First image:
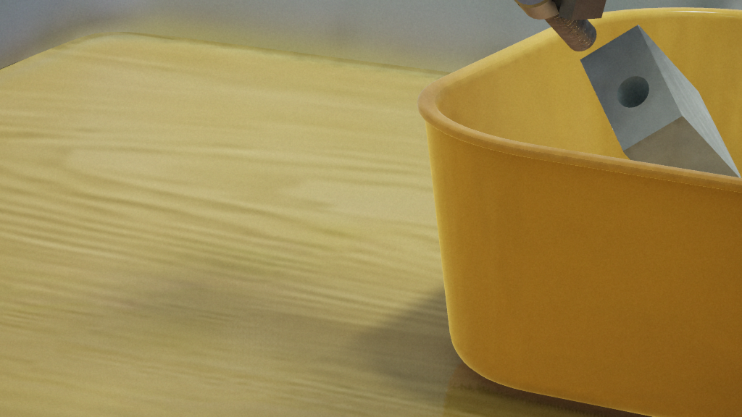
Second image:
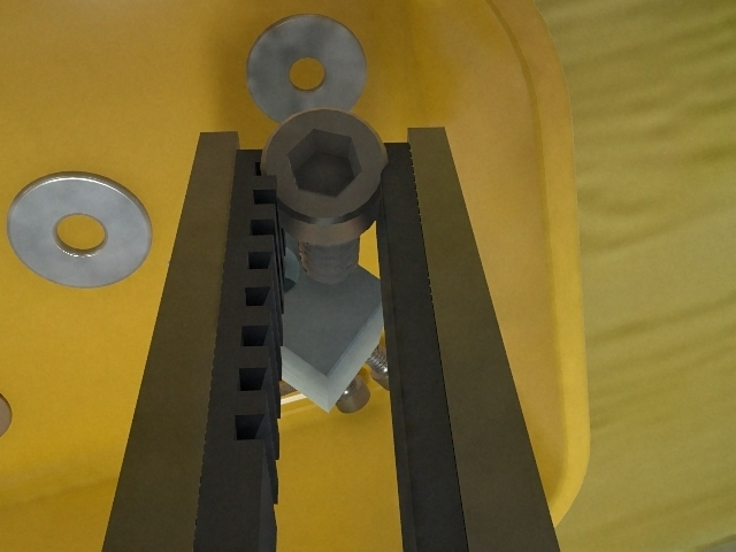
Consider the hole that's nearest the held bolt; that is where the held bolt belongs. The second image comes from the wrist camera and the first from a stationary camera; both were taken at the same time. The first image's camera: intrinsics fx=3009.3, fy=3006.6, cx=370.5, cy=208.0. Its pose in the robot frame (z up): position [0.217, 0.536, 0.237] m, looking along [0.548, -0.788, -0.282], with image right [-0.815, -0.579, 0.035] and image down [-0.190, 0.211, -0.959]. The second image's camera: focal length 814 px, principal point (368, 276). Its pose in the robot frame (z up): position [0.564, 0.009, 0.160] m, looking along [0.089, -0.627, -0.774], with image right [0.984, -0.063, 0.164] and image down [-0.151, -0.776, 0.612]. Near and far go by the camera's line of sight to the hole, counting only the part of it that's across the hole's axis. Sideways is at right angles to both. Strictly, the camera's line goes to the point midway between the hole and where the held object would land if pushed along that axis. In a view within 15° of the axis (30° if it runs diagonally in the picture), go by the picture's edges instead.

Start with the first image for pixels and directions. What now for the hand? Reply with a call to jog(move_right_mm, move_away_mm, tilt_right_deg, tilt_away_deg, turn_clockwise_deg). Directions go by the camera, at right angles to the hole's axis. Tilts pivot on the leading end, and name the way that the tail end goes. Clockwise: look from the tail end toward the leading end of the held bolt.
jog(0.0, -9.2, -1, 1, 0)
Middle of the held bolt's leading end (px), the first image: (582, 38)
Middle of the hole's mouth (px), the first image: (633, 91)
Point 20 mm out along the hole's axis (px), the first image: (599, 56)
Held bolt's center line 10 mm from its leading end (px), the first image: (566, 19)
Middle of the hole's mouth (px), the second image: (271, 269)
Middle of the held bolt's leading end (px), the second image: (329, 256)
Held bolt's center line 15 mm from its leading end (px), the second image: (327, 214)
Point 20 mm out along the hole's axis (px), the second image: (260, 222)
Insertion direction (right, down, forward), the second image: [-0.04, 0.28, 0.96]
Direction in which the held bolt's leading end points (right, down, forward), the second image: [-0.03, 0.27, 0.96]
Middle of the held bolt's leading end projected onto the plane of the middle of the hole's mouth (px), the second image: (329, 292)
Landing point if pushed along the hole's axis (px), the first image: (611, 68)
